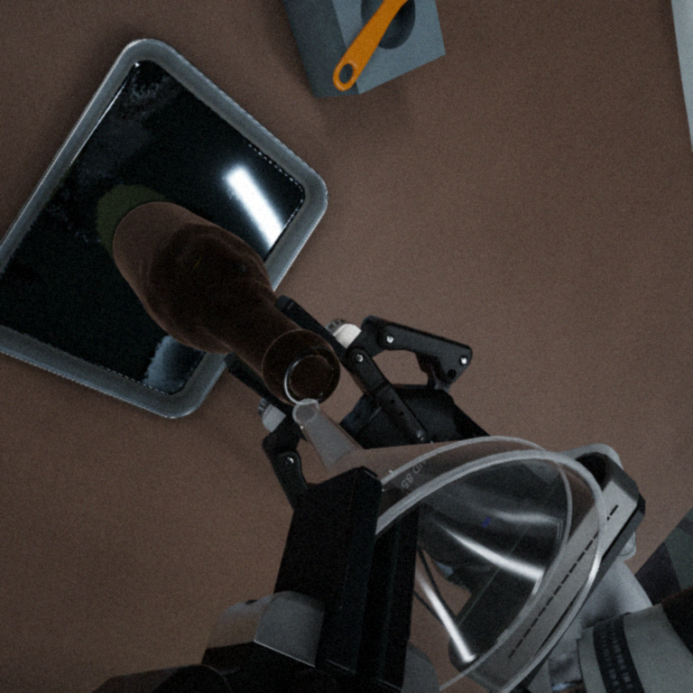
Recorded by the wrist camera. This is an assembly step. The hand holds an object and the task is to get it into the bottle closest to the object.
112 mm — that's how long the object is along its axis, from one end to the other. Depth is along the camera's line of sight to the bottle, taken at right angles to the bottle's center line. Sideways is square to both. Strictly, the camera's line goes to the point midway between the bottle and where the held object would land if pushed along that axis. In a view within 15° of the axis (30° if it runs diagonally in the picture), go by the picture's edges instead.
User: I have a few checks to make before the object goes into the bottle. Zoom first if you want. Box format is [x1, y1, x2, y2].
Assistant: [230, 330, 390, 490]
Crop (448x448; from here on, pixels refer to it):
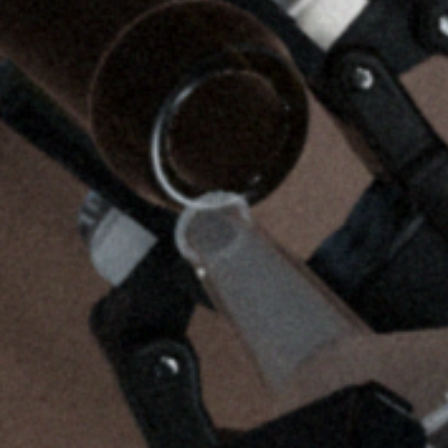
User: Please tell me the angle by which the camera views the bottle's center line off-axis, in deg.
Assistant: 36°
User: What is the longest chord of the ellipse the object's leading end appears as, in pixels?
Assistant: 83 px
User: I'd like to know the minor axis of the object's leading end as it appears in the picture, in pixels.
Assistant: 65 px
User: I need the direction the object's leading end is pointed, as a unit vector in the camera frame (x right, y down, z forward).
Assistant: [-0.43, -0.38, 0.82]
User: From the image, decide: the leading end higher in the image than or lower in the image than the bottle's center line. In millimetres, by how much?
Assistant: Lower, 11.9 mm
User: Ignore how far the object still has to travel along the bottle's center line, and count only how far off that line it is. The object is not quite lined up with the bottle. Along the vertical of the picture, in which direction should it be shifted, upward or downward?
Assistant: Upward
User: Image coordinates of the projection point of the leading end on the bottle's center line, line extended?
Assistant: [240, 142]
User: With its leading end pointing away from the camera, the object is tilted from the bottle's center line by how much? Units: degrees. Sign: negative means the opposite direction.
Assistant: +1
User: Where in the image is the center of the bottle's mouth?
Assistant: [230, 133]
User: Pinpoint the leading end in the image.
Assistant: [211, 225]
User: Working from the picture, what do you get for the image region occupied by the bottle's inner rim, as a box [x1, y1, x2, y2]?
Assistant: [169, 71, 288, 193]
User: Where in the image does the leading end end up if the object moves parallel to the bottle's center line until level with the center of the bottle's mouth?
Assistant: [201, 215]
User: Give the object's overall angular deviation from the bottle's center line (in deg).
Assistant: 4°
